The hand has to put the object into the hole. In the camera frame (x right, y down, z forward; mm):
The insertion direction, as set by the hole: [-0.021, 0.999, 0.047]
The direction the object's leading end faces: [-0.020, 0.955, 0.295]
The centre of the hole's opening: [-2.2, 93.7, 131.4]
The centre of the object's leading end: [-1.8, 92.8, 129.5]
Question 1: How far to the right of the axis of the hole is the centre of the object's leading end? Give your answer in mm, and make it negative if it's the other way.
0.4
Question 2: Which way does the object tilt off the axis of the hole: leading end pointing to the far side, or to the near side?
Far side
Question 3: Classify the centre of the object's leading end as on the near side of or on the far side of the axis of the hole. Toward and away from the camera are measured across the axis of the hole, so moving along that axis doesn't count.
Near side
